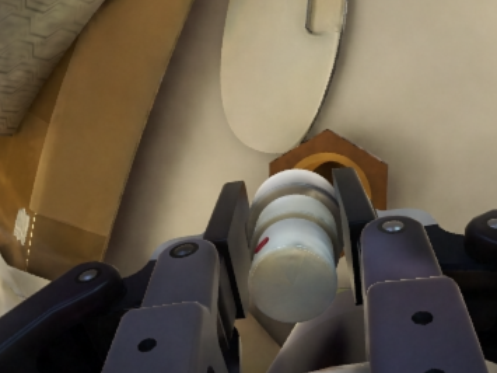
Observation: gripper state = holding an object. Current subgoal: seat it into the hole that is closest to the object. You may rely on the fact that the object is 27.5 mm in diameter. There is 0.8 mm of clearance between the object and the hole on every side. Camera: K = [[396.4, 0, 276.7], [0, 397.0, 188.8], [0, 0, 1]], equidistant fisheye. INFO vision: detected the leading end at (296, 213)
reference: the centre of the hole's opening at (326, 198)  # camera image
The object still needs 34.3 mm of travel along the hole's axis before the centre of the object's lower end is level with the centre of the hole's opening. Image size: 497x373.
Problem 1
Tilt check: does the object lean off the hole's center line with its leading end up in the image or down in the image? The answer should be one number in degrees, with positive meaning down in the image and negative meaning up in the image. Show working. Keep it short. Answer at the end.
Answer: Leading end at (296, 213)
30 mm back along its center line: (296, 254)
If it were straight, that would be at (265, 230)
The difference has a component of 22.9 px down in the image
At about 4.23 px/mm, that's 22.9 / 4.23 = 5.4 mm
Its back end leans asin(5.4 / 30) = 10° that way, so its leading end points up in the image
Answer: -10
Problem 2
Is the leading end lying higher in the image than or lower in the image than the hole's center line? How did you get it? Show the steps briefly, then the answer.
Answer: Leading end at (296, 213), hole at (326, 198)
Gap along the axis ≈ 34.3 mm
Pushed straight in, it lands at (317, 201)
Its miss has a component of 3.3 px down in the image
Scale that way ≈ 2.59 px/mm
Offset = 3.3 / 2.59 = 1.3 mm
Answer: Lower
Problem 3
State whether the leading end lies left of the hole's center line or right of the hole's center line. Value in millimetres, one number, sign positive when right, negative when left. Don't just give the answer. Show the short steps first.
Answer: Leading end at (296, 213), hole at (326, 198)
Gap along the axis ≈ 34.3 mm
Pushed straight in, it lands at (317, 201)
Its miss has a component of 8.6 px left
Scale that way ≈ 2.55 px/mm
Offset = 8.6 / 2.55 = 3.4 mm
Answer: -3.4
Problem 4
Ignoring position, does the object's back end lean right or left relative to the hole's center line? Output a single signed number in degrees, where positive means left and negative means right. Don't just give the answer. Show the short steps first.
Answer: Leading end at (296, 213)
30 mm back along its center line: (296, 254)
If it were straight, that would be at (265, 230)
The difference has a component of 29.6 px right
At about 4.17 px/mm, that's 29.6 / 4.17 = 7.1 mm
Its back end leans asin(7.1 / 30) = 14° that way, so its leading end points left
Answer: -14
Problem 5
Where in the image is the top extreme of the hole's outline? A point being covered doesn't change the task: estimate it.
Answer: (326, 160)
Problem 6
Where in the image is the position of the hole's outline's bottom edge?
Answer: (325, 235)
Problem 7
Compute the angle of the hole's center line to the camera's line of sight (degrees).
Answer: 11 degrees
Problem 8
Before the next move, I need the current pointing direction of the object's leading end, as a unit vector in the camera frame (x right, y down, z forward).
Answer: [0.05, -0.26, 0.97]
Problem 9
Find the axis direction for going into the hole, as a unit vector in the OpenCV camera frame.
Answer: [0.28, -0.07, 0.96]
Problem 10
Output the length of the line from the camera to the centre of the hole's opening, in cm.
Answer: 15.3 cm
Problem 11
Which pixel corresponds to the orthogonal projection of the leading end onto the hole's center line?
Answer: (307, 209)
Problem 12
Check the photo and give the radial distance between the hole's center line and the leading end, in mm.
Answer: 3.6 mm
